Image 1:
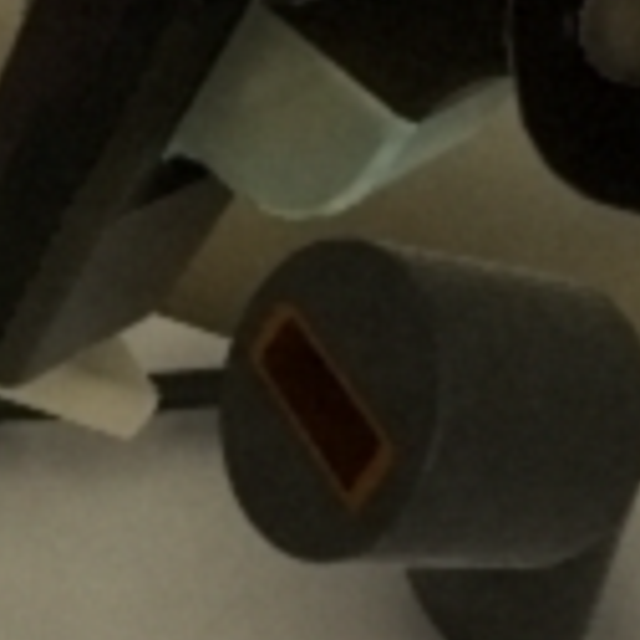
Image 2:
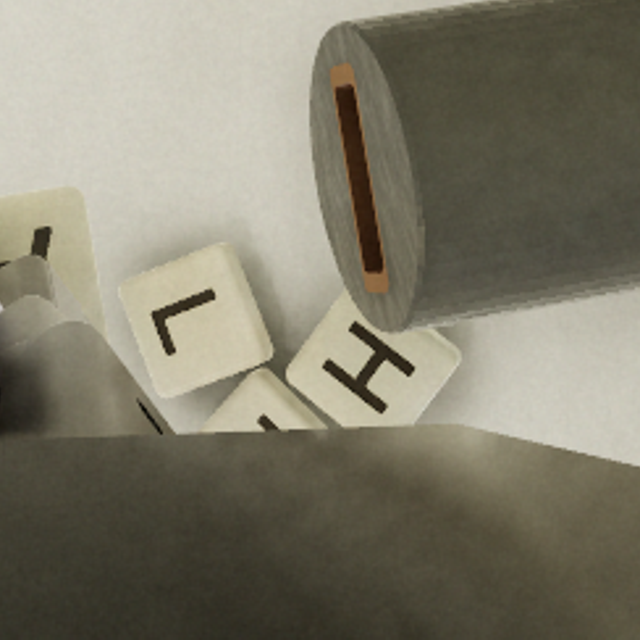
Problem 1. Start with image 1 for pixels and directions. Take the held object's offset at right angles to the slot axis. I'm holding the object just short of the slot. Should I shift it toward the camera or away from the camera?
I should shift it away from the camera.

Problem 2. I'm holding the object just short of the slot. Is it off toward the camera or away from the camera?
It's off toward the camera.

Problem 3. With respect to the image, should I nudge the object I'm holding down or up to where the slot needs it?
down

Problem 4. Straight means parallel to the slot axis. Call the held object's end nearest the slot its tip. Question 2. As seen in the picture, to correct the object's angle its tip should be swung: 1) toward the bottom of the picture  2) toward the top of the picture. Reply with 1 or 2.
2

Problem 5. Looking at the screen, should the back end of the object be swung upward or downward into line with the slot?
downward

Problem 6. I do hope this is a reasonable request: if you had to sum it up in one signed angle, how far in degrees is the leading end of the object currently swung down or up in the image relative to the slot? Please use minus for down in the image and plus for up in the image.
-11°

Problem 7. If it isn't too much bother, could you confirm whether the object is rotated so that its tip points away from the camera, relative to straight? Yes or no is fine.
Yes

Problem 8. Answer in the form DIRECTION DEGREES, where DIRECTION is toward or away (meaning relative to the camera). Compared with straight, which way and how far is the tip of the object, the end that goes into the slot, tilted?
away 9
